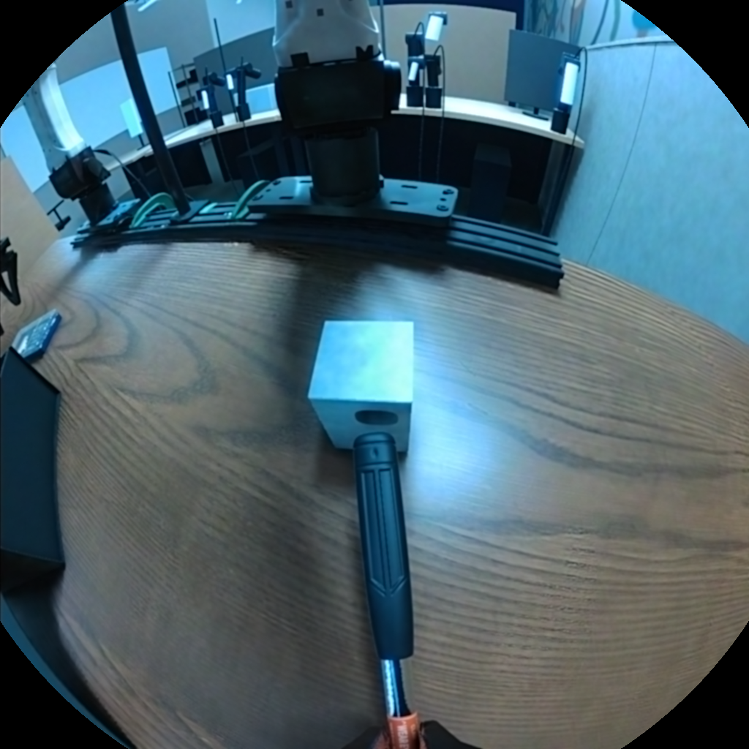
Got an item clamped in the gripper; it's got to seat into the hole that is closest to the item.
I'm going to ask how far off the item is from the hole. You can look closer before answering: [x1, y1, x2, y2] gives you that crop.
[250, 350, 530, 630]
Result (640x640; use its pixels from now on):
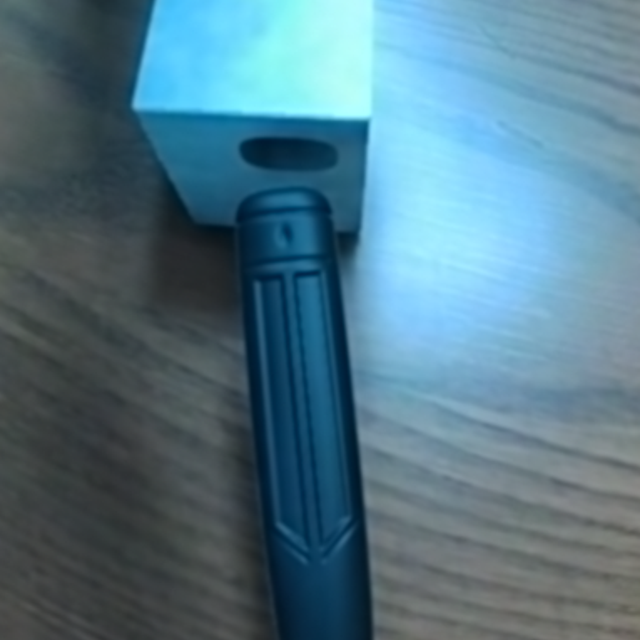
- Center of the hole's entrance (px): (288, 155)
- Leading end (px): (281, 192)
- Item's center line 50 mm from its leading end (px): (312, 502)
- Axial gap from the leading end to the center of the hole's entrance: 12 mm
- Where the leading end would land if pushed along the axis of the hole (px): (287, 127)
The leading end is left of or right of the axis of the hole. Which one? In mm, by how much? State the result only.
Left, 1 mm
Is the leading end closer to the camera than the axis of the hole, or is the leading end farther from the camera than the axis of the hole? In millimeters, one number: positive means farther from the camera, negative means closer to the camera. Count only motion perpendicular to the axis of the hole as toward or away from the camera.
-11
